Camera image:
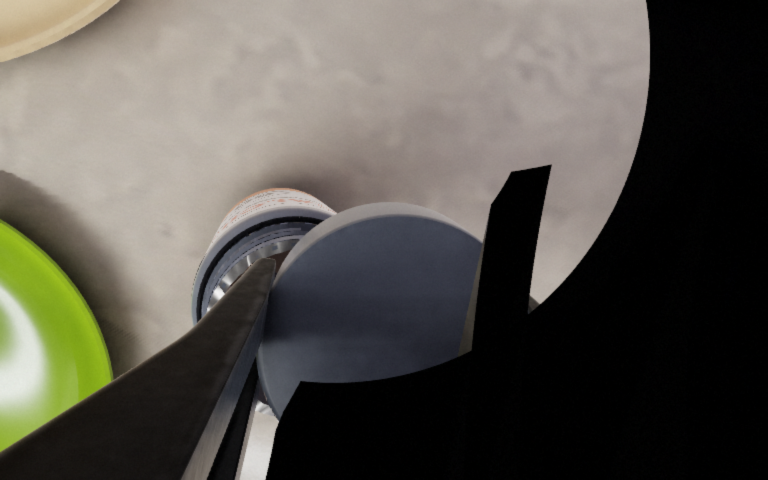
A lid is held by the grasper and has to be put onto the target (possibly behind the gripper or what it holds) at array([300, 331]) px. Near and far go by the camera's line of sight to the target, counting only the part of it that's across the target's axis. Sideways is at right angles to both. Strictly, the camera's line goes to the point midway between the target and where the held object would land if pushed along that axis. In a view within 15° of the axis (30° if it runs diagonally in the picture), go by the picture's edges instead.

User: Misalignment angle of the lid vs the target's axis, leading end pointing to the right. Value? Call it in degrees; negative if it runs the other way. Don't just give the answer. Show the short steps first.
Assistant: Leading end at (387,320)
10 mm back along its center line: (392,337)
If it were straight, that would be at (399,335)
The difference has a component of 7.0 px to the left
At about 5.31 px/mm, that's 7.0 / 5.31 = 1.3 mm
Its back end leans asin(1.3 / 10) = 7° that way, so its leading end points to the right
=> 7
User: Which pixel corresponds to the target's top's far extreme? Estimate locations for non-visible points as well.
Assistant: (340,407)
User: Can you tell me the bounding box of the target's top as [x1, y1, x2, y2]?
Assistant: [202, 240, 391, 419]
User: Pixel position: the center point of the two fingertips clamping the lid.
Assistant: (391,301)
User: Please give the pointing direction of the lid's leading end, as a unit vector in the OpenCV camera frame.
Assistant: [-0.09, -0.17, 0.98]
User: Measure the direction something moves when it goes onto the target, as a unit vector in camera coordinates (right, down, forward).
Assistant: [-0.22, -0.15, 0.96]
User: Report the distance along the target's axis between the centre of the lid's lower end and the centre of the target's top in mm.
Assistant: 10.4 mm
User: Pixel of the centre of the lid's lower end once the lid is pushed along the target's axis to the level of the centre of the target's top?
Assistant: (377,307)
